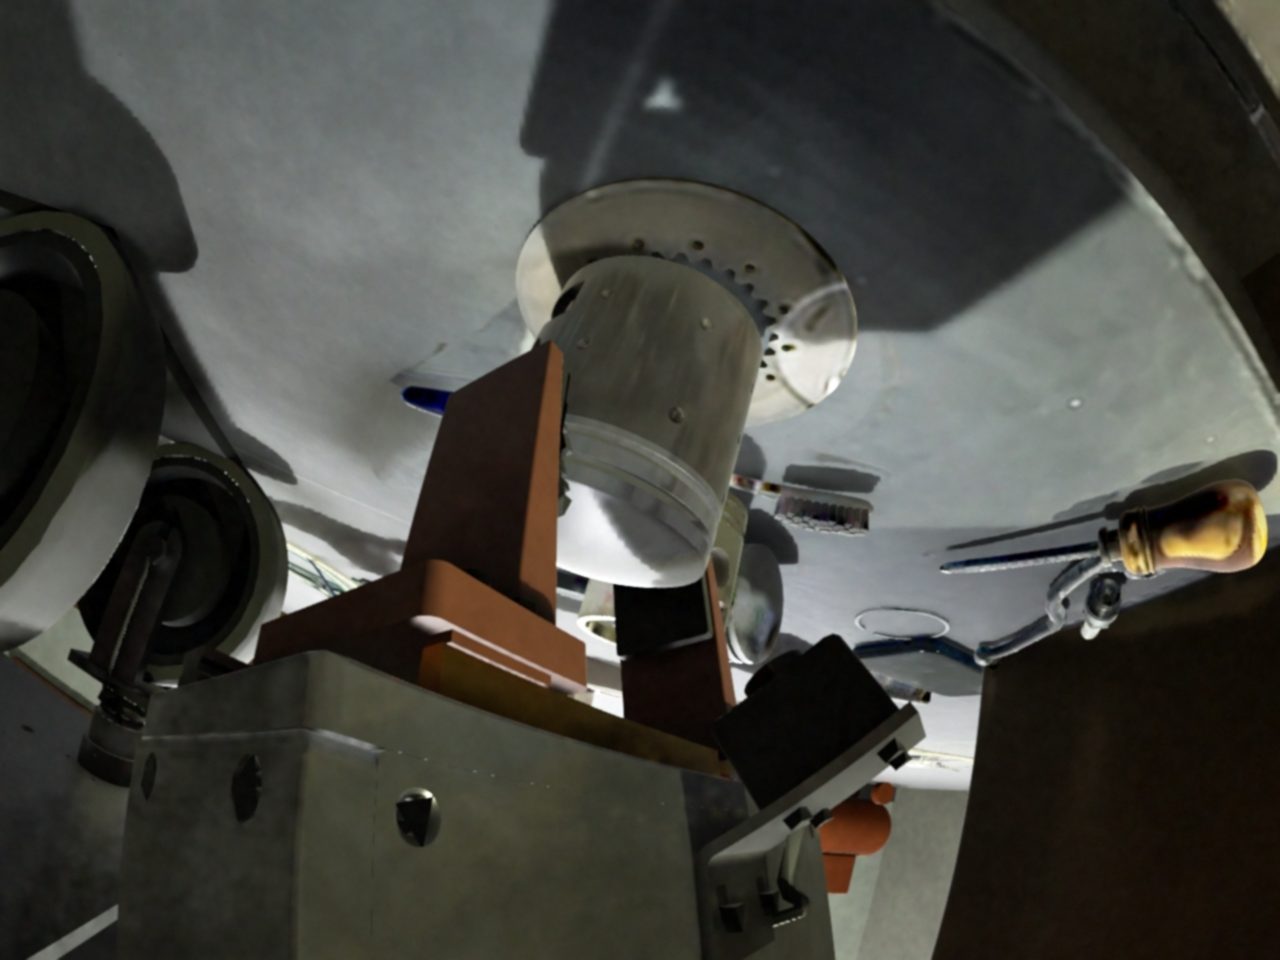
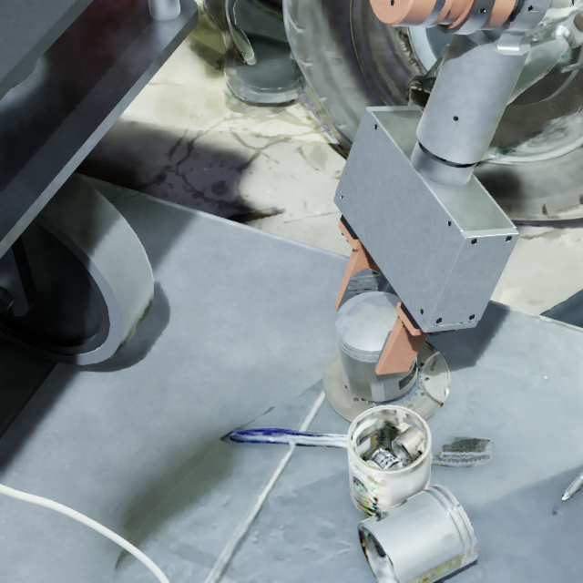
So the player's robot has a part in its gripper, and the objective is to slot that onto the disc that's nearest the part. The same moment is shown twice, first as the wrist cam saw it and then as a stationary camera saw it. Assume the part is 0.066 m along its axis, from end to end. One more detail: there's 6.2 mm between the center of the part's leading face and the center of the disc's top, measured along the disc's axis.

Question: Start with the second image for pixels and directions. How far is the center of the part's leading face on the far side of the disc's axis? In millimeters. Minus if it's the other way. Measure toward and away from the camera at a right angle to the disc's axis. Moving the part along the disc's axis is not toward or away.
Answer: 2
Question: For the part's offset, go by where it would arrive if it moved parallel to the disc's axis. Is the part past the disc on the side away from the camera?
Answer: Yes
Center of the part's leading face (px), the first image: (658, 336)
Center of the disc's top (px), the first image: (680, 328)
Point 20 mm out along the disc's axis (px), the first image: (664, 383)
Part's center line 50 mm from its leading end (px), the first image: (596, 497)
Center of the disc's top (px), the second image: (386, 378)
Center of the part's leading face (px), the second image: (379, 371)
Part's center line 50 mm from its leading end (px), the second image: (375, 329)
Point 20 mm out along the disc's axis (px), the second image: (386, 362)
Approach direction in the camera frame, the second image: [0.06, 0.67, 0.74]
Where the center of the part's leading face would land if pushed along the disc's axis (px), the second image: (380, 376)
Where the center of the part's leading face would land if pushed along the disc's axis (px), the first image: (663, 320)
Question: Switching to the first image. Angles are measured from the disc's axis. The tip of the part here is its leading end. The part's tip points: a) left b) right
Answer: b
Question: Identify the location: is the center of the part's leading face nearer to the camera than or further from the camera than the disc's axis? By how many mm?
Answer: Nearer, 1 mm
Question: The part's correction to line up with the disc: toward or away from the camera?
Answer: Away
